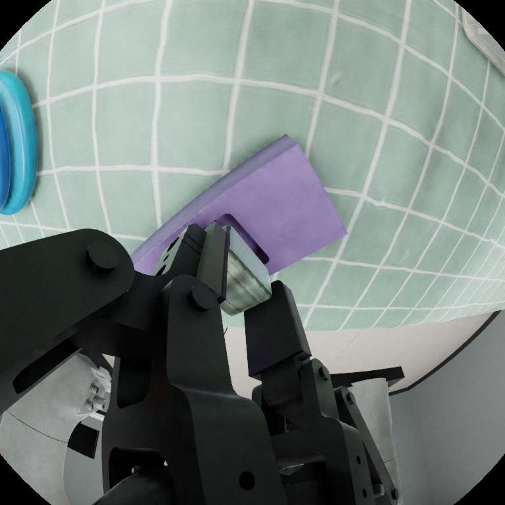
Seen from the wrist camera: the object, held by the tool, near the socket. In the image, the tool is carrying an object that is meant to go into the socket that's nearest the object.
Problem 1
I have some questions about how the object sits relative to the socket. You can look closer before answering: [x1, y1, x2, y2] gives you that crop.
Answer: [150, 170, 290, 310]
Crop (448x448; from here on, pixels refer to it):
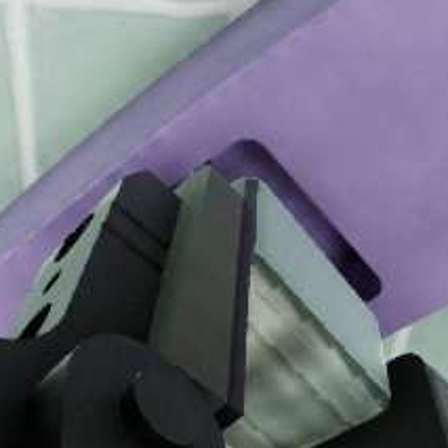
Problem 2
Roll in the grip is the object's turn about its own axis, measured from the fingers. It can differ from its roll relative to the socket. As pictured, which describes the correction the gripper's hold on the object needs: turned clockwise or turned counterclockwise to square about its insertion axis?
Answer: It needs to be turned counterclockwise.
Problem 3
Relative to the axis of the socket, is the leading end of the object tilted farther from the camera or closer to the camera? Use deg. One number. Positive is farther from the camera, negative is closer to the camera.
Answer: +3.3
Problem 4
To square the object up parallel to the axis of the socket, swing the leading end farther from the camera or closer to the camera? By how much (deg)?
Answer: closer, 3.3°
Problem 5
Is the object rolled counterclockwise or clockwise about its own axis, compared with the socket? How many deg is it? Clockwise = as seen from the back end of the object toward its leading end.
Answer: clockwise, 2.2°
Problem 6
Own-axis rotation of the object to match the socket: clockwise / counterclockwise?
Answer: counterclockwise
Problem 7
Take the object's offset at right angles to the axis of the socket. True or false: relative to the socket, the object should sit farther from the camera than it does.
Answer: False
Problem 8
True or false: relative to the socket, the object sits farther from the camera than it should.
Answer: True
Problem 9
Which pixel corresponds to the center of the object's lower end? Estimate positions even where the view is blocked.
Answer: (256, 286)
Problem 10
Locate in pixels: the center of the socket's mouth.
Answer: (258, 257)
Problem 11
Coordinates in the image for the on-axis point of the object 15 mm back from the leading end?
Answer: (254, 358)
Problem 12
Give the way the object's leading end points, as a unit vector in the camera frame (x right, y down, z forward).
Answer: [-0.06, -0.57, 0.82]
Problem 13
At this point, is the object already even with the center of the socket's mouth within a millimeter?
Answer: no
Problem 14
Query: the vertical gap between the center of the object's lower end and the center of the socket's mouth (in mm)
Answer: 4.0 mm
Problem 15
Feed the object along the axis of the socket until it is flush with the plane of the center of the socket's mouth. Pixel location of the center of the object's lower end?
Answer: (258, 268)
